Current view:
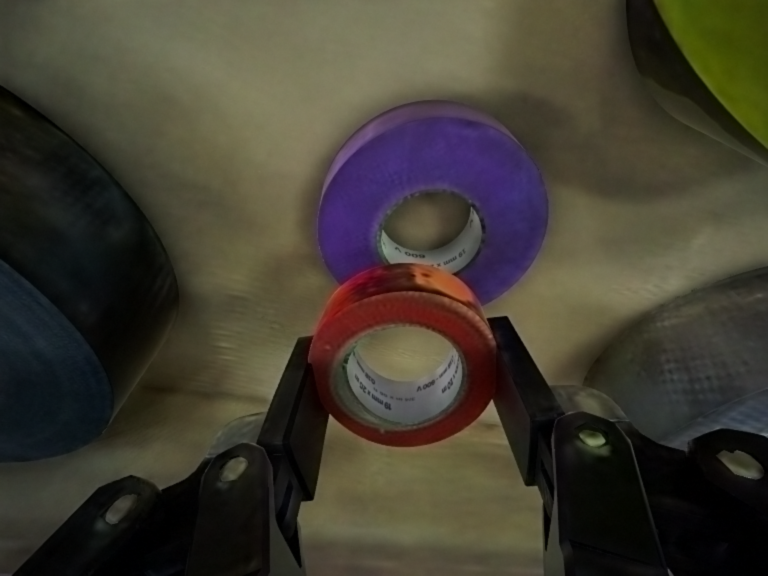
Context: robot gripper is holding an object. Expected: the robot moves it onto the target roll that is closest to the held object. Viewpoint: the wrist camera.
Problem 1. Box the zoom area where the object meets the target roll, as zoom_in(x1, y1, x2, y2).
zoom_in(230, 10, 690, 470)
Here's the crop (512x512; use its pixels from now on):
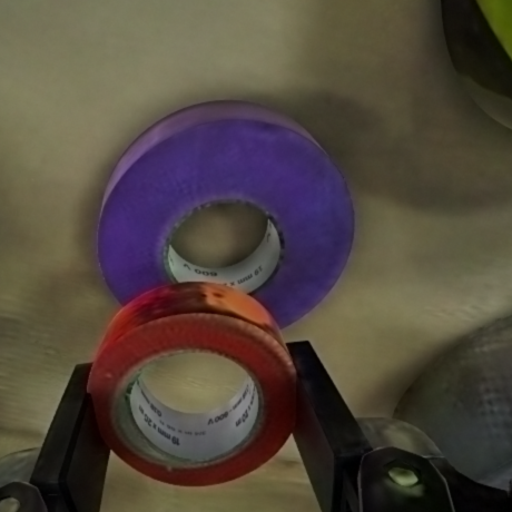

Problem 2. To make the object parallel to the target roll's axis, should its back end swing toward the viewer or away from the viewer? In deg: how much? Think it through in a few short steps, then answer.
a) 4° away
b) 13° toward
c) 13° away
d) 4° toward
Leading end at (192, 367)
10 mm back along its center line: (194, 391)
If it were straight, that would be at (194, 397)
The difference has a component of 5.7 px toward the viewer
At about 2.47 px/mm, that's 5.7 / 2.47 = 2.3 mm
Its back end leans asin(2.3 / 10) = 13° that way, so its leading end points away from the viewer
Final answer: c

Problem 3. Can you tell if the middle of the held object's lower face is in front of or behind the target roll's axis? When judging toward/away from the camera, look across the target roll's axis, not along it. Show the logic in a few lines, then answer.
Leading end at (192, 367), target roll at (224, 256)
Gap along the axis ≈ 24.5 mm
Pushed straight on, it lands at (189, 310)
Its miss has a component of 49.0 px away from the viewer
Scale that way ≈ 2.62 px/mm
Offset = 49.0 / 2.62 = 18.7 mm
Final answer: behind

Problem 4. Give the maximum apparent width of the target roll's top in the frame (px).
262 px

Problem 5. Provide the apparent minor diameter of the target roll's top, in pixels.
221 px

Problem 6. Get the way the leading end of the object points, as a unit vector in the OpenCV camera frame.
[0.02, -0.45, 0.89]

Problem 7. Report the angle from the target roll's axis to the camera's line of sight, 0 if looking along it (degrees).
33°

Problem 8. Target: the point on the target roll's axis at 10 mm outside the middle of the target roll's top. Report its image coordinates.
(228, 277)

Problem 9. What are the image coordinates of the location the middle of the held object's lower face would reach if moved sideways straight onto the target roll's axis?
(235, 311)
